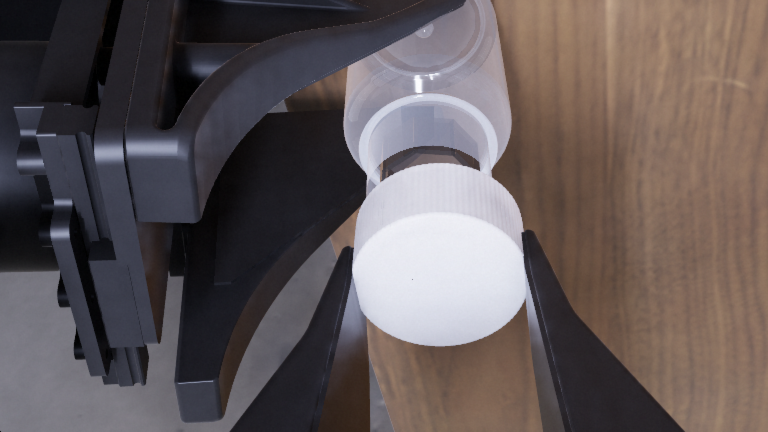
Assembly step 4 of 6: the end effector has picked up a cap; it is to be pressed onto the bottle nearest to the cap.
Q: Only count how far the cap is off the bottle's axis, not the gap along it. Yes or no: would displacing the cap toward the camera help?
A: No

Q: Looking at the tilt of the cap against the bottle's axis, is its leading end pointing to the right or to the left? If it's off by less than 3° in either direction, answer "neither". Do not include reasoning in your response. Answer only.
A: neither

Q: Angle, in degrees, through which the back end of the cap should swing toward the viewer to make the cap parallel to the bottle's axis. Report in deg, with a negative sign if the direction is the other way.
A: -7

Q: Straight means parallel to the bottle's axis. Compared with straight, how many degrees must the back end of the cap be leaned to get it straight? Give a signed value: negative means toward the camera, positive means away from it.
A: +7°
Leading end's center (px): (438, 231)
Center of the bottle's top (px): (429, 187)
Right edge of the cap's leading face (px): (522, 228)
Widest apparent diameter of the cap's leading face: 166 px
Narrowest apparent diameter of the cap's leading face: 130 px
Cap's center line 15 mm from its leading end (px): (439, 275)
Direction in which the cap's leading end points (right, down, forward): [0.04, -0.61, 0.79]
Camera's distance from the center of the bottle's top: 22.0 cm
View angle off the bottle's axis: 42°
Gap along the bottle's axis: 25.9 mm
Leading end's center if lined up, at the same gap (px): (433, 263)
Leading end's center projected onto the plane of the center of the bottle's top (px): (434, 156)
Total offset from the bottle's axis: 10.4 mm
